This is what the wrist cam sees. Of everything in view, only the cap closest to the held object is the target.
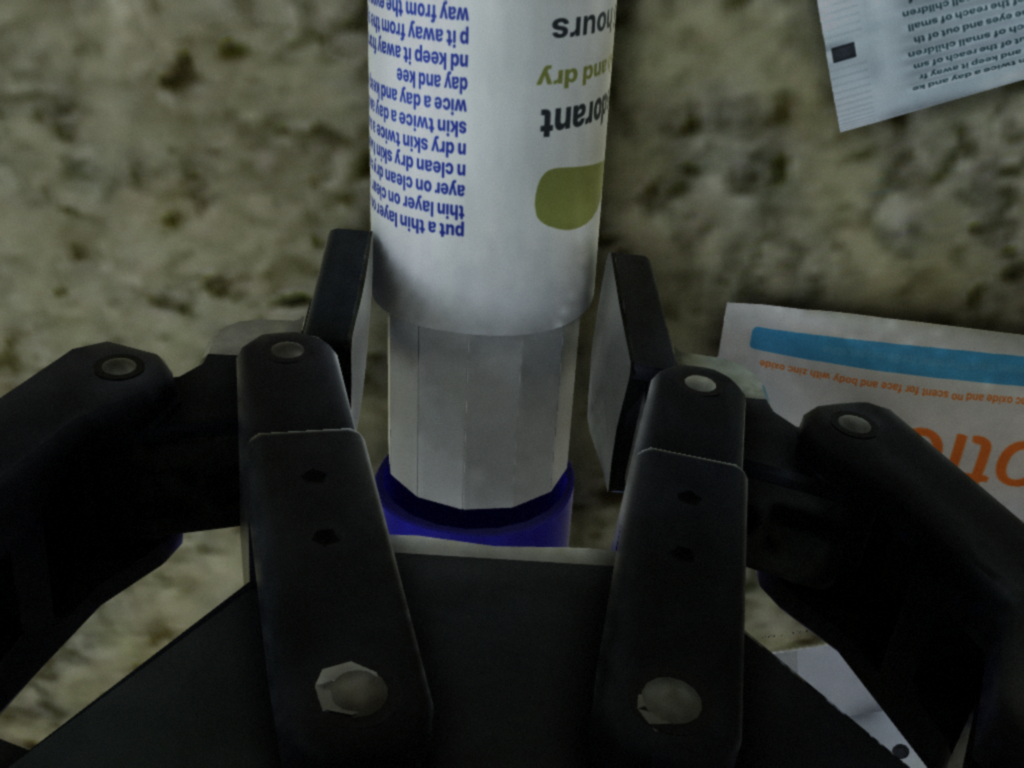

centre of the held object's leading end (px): (477,458)
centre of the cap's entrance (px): (475,476)
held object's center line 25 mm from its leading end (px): (481,334)
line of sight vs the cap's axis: 57 deg
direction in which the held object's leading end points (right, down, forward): [-0.04, 0.88, 0.48]
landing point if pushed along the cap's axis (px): (476,482)

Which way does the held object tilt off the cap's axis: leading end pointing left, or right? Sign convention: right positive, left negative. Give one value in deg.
-1

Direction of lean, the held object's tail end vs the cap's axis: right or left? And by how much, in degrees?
1 deg right

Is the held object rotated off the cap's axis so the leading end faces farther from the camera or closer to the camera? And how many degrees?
1 deg farther

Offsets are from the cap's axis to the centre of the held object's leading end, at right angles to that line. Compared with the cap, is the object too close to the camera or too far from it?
Too close

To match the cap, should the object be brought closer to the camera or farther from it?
Farther

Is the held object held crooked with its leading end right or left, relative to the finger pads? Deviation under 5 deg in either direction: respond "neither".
neither
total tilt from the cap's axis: 1 deg
